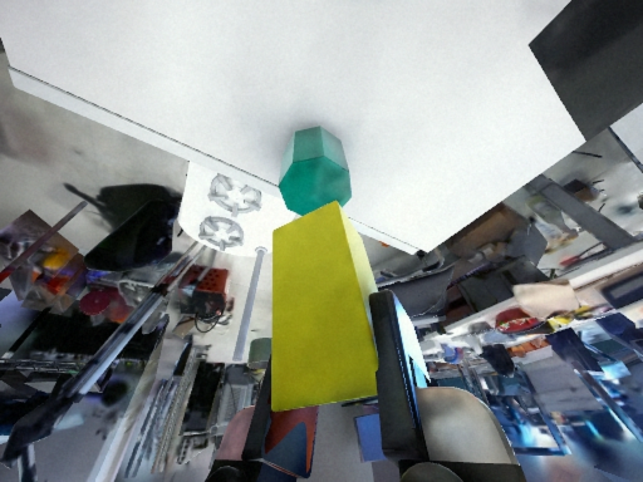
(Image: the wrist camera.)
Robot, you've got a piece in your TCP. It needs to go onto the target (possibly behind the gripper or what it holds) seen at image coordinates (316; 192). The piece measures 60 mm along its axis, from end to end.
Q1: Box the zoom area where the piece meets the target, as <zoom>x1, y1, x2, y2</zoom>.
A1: <zoom>160, 120, 500, 460</zoom>
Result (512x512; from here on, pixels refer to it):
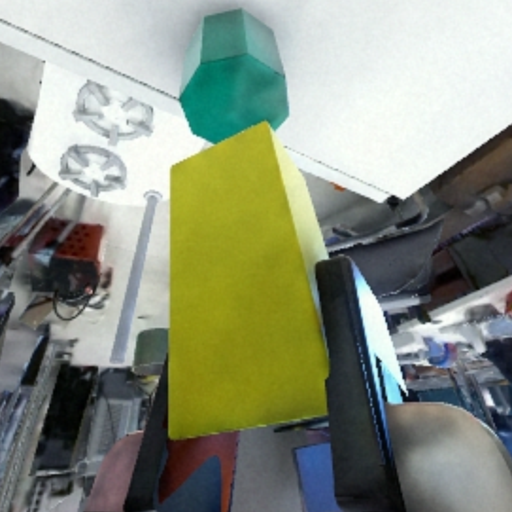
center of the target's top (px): (236, 108)
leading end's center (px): (241, 172)
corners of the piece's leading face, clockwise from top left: (168, 165), (266, 118), (304, 178), (223, 211)
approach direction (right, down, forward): [-0.05, -0.73, 0.68]
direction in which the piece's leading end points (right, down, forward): [-0.13, -0.79, 0.60]
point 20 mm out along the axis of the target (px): (238, 146)
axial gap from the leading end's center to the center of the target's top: 30 mm
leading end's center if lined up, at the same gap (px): (239, 167)
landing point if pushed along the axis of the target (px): (237, 112)

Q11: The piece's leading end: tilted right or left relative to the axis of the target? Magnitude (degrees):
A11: left, 4°

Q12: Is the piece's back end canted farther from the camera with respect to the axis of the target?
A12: yes

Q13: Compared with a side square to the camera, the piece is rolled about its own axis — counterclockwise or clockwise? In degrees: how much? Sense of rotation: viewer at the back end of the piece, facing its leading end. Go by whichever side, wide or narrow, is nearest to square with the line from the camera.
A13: counterclockwise, 22°

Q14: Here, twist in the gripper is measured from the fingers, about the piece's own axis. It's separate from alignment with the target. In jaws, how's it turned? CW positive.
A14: +5°

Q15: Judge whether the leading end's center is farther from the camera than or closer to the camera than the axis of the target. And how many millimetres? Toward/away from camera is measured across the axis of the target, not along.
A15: farther, 2 mm

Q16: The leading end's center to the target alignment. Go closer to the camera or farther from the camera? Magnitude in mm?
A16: closer, 2 mm
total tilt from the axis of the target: 7°
